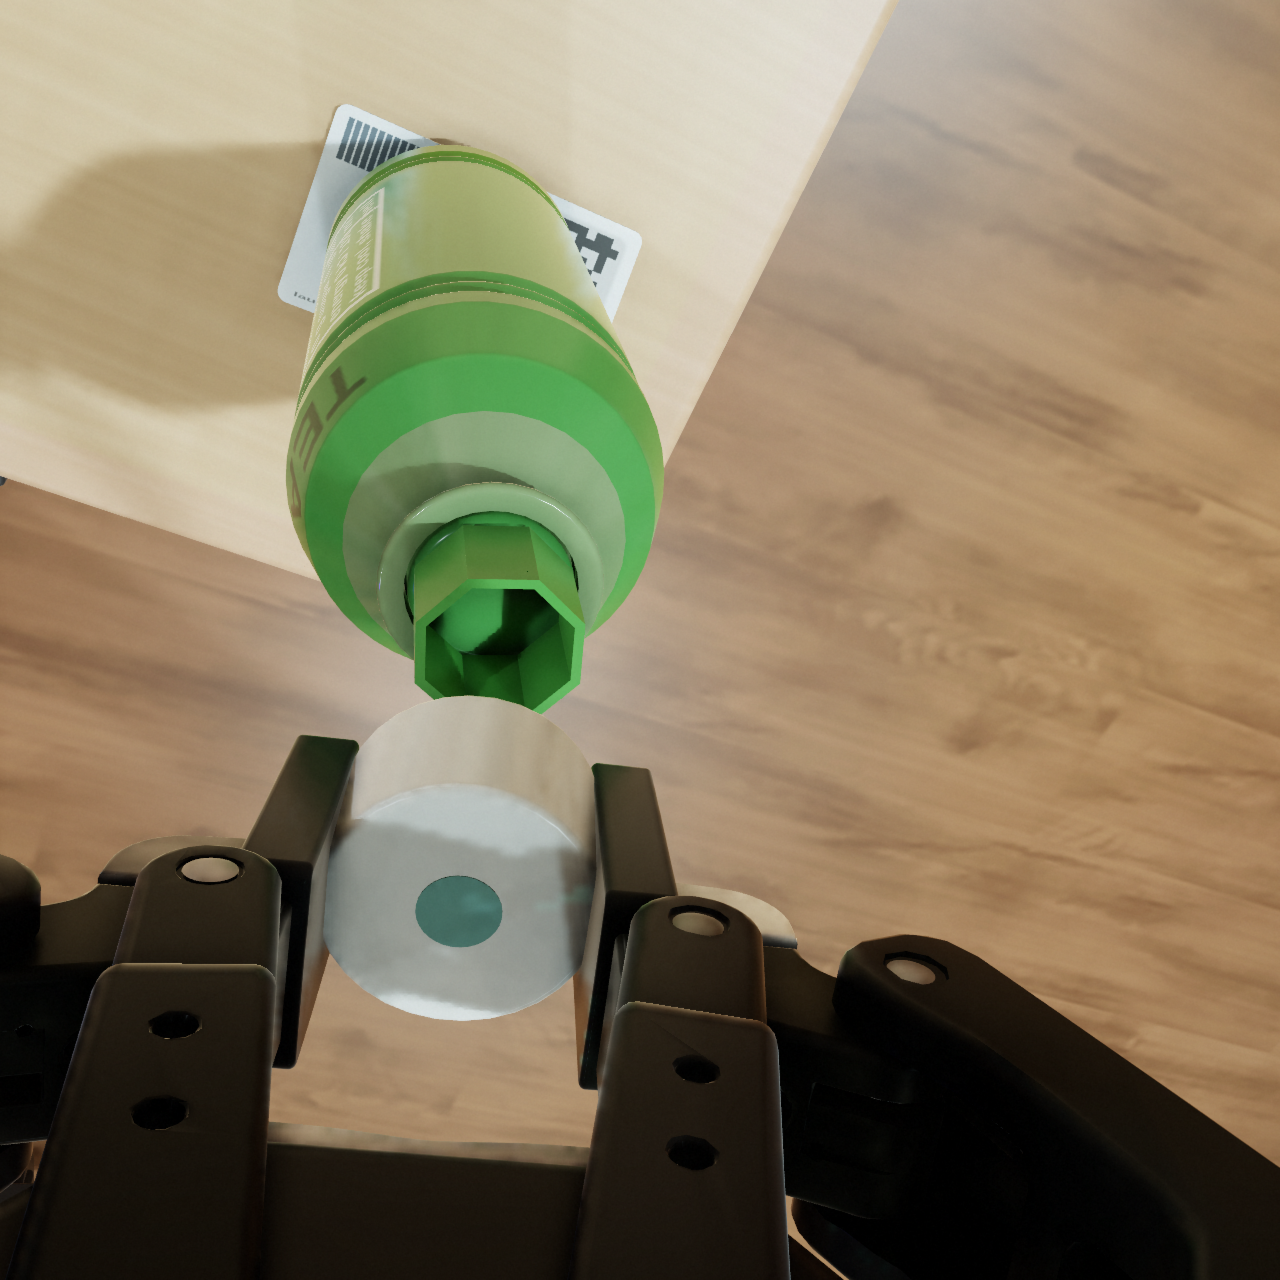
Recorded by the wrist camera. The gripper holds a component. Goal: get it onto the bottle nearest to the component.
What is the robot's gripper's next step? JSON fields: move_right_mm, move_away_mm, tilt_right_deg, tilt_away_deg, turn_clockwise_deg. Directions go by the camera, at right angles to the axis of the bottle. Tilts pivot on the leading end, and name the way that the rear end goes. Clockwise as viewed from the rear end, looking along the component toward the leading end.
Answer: {"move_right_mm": 5.3, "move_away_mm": -2.0, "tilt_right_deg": 6, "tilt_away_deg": 5, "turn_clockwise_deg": 0}
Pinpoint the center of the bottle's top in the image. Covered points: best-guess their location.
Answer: (499, 654)
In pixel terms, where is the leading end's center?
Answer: (472, 805)
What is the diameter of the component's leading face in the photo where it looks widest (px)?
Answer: 256
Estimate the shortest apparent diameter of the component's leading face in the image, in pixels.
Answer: 216
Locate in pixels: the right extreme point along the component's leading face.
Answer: (599, 798)
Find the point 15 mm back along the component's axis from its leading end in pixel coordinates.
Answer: (463, 880)
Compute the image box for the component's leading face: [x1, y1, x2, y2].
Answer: [343, 692, 599, 910]
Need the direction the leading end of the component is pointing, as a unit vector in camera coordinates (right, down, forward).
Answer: [-0.05, -0.42, 0.91]
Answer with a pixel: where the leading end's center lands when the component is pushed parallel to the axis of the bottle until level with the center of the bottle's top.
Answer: (462, 670)
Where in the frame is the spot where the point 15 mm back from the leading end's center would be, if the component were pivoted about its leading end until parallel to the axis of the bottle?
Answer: (478, 889)
